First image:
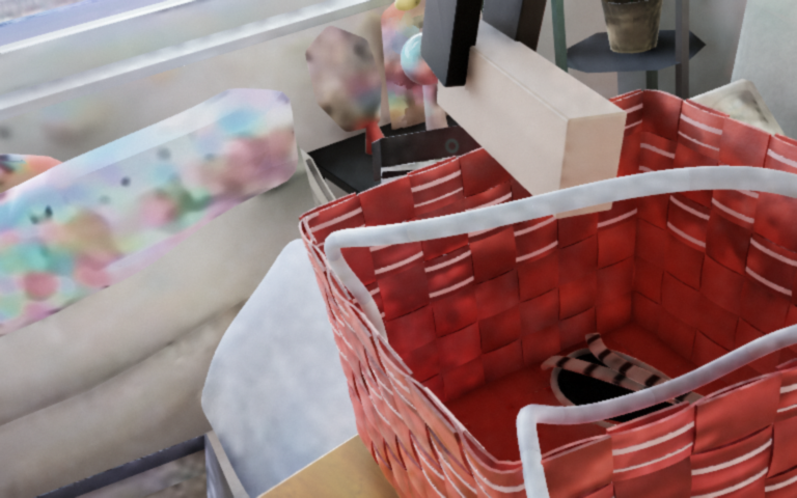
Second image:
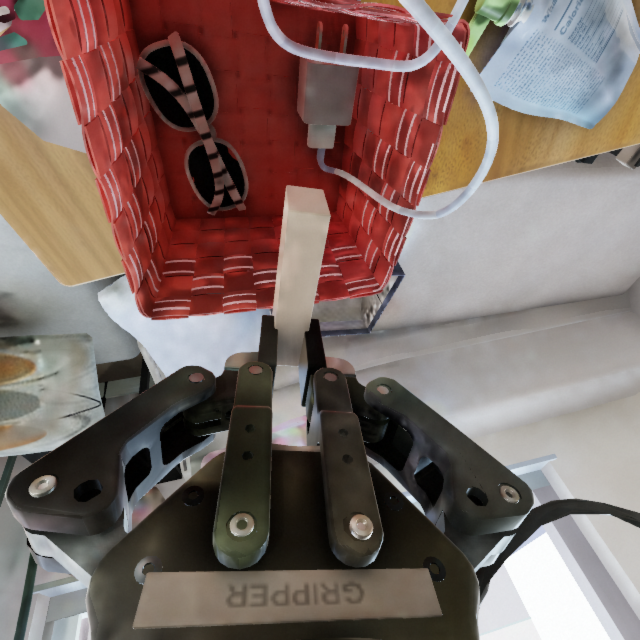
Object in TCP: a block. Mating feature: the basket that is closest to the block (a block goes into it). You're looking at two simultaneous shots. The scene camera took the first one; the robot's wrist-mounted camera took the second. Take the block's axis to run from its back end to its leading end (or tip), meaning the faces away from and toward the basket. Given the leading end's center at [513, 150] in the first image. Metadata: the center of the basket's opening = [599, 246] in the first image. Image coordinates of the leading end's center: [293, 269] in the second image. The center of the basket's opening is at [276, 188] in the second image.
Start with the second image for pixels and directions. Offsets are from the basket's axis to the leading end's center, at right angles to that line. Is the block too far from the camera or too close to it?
Too far from the camera, by 30 mm.

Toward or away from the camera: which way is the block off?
Away from the camera

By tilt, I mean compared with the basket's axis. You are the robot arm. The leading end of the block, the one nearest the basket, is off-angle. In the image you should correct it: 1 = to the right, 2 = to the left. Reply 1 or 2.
2

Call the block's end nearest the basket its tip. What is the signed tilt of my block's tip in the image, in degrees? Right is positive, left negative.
6.4°

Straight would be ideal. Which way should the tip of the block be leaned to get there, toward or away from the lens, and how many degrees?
Toward the lens, 8.3°

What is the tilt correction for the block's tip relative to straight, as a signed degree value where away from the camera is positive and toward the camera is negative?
-8.3°
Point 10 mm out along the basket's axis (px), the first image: [597, 211]
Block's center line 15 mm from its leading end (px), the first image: [518, 97]
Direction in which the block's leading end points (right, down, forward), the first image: [-0.01, 0.85, 0.52]
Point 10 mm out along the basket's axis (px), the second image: [280, 199]
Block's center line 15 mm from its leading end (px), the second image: [295, 287]
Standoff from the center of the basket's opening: 19 mm
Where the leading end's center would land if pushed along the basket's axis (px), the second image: [286, 245]
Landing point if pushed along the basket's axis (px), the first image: [520, 211]
